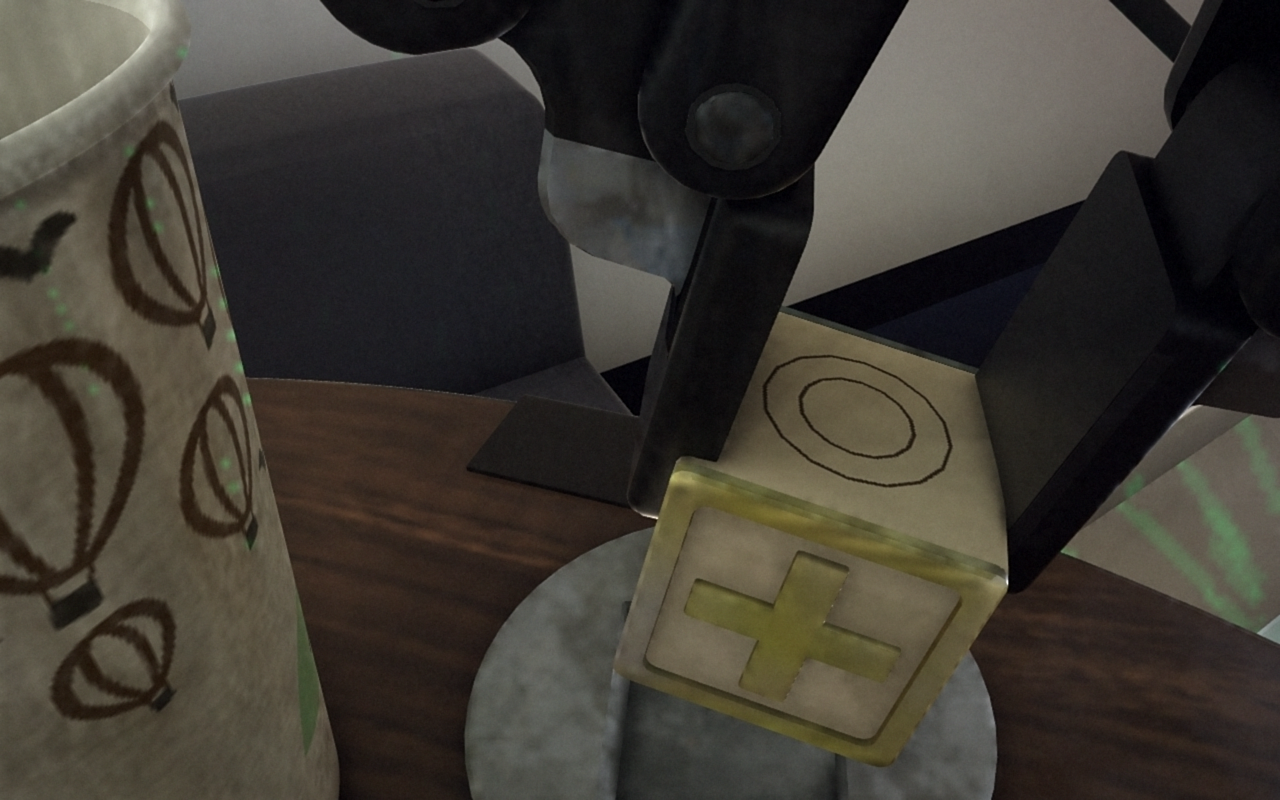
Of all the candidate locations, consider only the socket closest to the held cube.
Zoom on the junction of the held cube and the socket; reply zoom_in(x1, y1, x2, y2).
zoom_in(450, 30, 1220, 800)
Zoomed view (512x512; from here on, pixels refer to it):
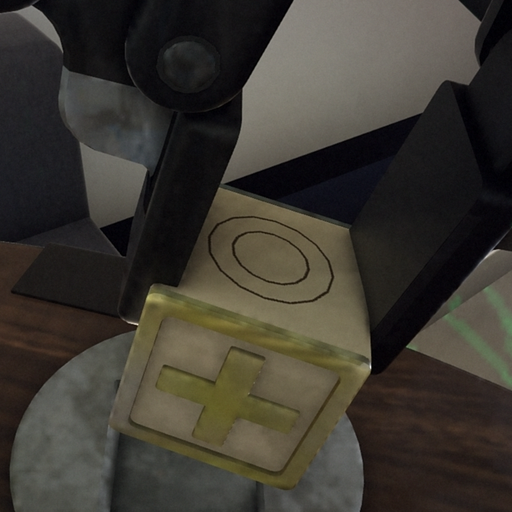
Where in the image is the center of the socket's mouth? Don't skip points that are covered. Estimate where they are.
(182, 444)
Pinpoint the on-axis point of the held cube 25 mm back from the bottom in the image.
(261, 277)
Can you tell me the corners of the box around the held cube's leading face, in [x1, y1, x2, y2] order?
[105, 300, 300, 494]
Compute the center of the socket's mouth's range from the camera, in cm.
14.8 cm
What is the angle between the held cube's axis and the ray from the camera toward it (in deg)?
43°
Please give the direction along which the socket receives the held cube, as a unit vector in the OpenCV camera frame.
[0.07, 0.79, 0.61]
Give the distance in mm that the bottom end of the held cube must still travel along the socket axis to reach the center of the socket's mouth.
31 mm
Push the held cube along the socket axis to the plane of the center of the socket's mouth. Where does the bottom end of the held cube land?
(211, 490)
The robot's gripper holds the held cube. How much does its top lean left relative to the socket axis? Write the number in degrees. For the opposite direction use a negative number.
-16
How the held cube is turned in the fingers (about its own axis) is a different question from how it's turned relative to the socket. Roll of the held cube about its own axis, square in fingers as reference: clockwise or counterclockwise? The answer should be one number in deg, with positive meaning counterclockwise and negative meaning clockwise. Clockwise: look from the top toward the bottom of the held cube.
-8
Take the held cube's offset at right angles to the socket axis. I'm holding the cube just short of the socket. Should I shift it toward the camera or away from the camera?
I should shift it away from the camera.
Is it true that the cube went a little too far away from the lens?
No
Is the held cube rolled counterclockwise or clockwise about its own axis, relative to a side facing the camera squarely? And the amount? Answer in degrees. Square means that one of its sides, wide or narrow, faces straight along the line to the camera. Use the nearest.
counterclockwise, 9°
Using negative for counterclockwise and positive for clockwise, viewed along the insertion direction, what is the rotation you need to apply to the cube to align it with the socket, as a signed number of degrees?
-9°
